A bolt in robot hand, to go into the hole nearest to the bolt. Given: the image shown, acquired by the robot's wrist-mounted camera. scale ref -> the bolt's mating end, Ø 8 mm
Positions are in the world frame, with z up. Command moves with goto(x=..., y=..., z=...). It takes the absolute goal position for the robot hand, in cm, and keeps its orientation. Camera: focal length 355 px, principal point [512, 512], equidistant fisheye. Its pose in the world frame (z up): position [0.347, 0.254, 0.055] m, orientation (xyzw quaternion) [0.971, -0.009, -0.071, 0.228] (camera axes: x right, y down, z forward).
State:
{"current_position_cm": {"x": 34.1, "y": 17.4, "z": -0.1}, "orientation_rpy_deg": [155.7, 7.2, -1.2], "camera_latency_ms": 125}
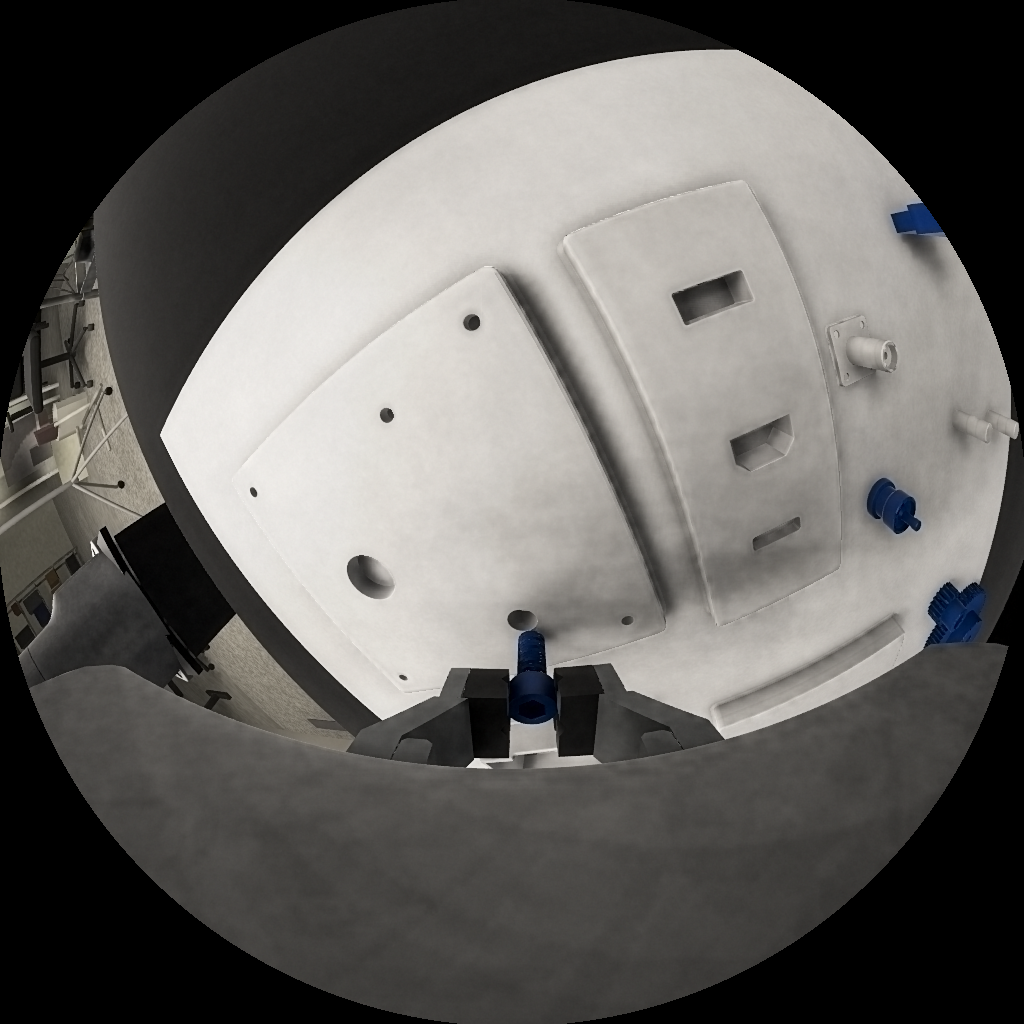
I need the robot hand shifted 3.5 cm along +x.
goto(x=37.6, y=17.4, z=-0.1)
